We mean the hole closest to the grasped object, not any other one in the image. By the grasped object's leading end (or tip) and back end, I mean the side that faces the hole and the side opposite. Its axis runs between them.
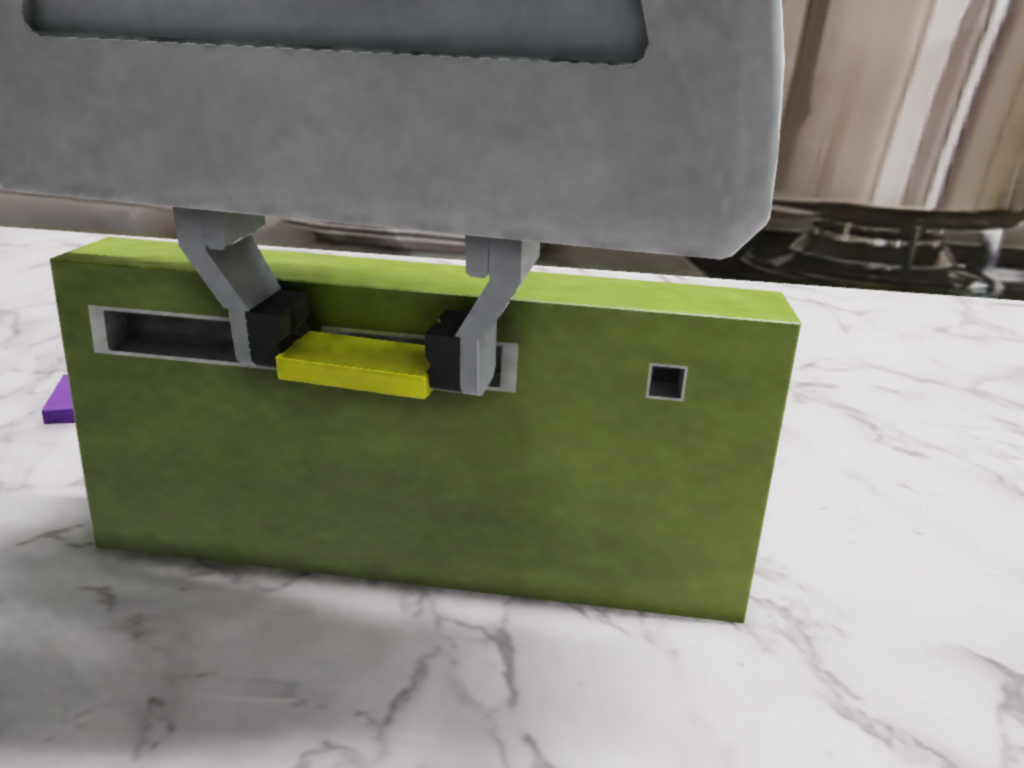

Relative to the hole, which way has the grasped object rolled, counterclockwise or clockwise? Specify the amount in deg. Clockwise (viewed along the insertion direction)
1° counterclockwise
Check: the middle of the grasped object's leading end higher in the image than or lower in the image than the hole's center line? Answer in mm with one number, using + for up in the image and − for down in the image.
5
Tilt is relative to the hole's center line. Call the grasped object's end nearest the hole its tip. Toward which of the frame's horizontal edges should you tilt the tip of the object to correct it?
Toward the bottom edge
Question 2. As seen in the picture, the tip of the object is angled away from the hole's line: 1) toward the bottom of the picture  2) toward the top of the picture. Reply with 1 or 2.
2
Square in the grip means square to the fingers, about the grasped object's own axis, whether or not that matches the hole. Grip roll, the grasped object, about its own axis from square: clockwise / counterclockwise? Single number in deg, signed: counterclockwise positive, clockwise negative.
0
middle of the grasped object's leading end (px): (377, 349)
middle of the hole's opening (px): (418, 359)
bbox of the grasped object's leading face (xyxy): [307, 330, 449, 370]
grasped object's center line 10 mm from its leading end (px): (363, 364)
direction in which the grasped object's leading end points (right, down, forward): [0.25, -0.43, 0.87]
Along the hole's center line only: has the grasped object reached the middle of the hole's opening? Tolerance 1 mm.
no
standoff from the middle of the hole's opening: 6 mm
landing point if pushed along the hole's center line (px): (382, 342)
